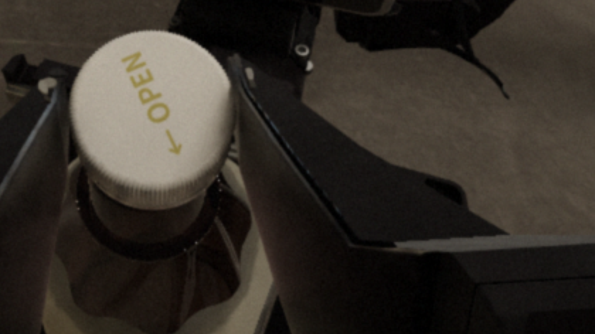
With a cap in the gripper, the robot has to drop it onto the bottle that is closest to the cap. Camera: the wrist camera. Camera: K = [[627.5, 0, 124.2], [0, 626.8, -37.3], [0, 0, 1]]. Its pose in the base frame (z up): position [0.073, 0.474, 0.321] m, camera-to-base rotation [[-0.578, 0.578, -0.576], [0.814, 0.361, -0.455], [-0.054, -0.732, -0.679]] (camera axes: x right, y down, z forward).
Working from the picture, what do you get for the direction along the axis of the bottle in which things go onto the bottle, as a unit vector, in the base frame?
[0.00, 0.00, -1.00]
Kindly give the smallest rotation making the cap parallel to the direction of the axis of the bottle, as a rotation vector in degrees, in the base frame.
[9, -12, 0]
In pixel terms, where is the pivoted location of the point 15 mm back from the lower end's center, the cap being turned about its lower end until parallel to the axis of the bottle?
(150, 84)
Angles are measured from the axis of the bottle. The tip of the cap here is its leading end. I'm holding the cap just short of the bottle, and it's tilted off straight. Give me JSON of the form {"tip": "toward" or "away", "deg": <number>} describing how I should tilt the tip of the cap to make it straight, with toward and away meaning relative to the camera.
{"tip": "toward", "deg": 14}
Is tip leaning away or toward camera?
away
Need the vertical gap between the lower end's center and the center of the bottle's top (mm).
5 mm
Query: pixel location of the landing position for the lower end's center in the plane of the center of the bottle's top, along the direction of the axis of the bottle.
(153, 145)
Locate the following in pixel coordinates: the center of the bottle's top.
(145, 153)
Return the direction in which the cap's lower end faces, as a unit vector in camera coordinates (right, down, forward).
[0.05, 0.54, 0.84]
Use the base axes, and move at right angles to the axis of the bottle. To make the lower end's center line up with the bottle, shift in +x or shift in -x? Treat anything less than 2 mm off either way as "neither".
+x
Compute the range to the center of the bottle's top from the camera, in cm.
13.2 cm
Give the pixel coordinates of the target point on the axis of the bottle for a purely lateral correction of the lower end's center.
(144, 138)
